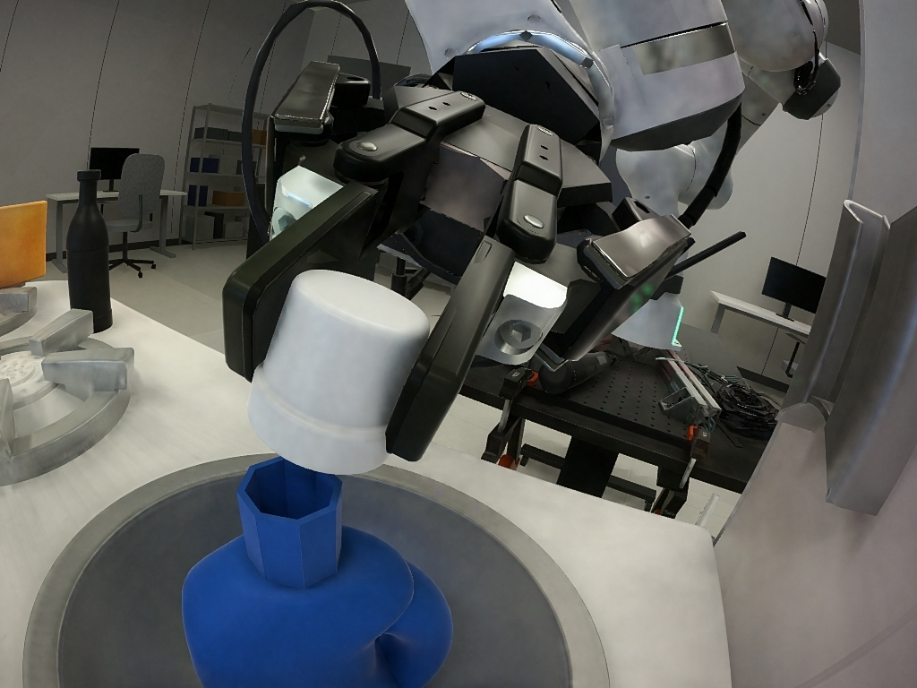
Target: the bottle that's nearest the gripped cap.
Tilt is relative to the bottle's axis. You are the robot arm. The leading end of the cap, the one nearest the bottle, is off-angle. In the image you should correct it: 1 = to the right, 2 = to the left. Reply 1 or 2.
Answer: 1
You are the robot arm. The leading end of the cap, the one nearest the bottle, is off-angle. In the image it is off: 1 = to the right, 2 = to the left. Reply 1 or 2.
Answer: 2
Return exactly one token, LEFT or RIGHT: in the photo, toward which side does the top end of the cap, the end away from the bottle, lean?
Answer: RIGHT
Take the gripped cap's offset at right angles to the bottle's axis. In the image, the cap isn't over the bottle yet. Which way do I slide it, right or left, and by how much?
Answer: Left, 5.5 mm
